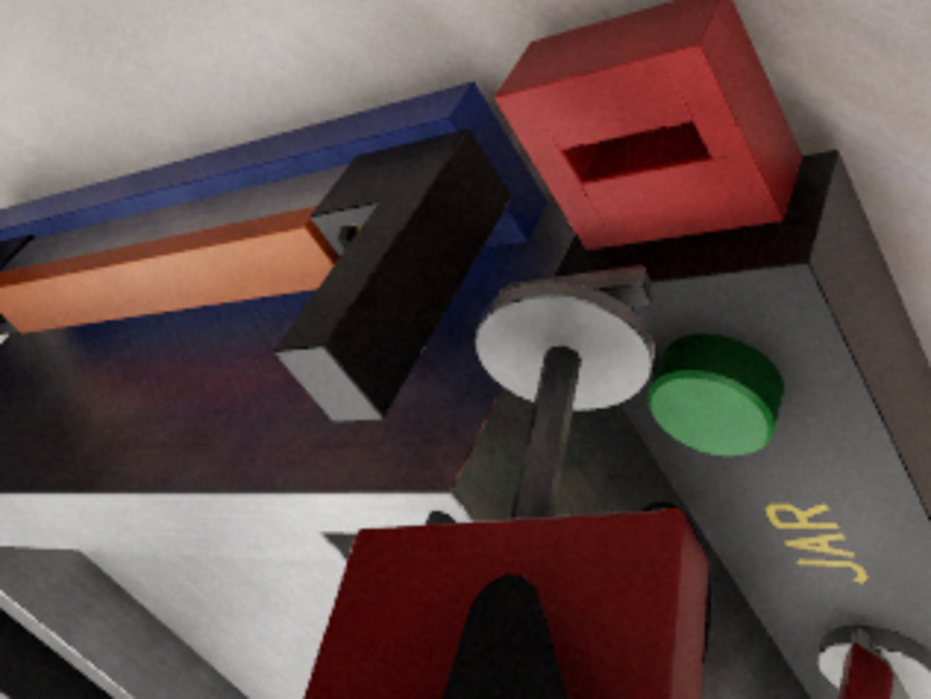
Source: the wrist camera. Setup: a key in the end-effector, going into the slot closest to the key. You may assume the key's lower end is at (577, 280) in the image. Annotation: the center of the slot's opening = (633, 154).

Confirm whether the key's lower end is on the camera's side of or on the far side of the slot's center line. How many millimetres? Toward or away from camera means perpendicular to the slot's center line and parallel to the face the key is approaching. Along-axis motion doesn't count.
Camera's side, 2.6 mm

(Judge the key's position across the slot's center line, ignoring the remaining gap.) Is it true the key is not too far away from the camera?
Yes

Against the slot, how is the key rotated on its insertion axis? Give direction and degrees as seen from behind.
Clockwise 8.3°

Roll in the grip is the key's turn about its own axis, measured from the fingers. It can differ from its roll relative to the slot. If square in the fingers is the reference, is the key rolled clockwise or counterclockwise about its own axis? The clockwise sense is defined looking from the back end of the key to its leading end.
Clockwise

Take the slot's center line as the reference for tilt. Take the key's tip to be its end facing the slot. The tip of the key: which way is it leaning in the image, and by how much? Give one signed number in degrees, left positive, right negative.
10.8°
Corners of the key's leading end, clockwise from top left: (503, 280), (645, 260), (654, 280), (514, 299)
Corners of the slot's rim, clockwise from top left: (562, 150), (692, 122), (710, 157), (580, 182)
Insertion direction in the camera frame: [0.33, -0.64, 0.69]

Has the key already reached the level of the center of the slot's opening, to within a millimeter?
No
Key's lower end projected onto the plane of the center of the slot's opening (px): (641, 145)
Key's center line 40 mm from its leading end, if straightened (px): (475, 496)
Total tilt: 11.1°
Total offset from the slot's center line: 2.7 mm
